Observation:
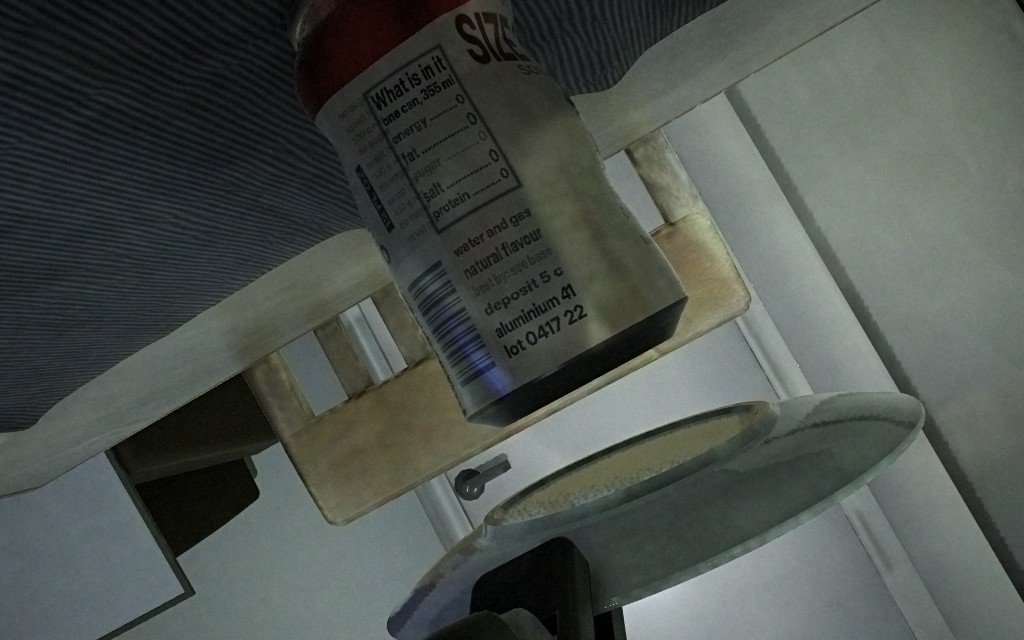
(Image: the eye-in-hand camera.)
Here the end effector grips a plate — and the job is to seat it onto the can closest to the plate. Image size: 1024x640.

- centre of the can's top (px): x=583, y=384
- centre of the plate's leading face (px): x=623, y=459
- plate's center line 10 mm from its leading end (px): x=639, y=496
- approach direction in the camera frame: [-0.47, -0.88, 0.10]
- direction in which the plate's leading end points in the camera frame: [-0.39, -0.92, 0.06]
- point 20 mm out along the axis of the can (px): x=620, y=451
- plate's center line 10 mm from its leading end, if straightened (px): x=642, y=495
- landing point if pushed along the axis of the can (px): x=582, y=384
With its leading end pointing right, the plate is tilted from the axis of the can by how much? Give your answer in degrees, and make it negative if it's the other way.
5.4
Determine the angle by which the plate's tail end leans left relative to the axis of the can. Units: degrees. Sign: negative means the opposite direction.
5.4
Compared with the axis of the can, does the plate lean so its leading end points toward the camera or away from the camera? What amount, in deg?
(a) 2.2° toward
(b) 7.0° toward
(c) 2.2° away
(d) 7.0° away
a
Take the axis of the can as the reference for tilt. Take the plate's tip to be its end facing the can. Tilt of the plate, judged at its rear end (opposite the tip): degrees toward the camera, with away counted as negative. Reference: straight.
-2.2°
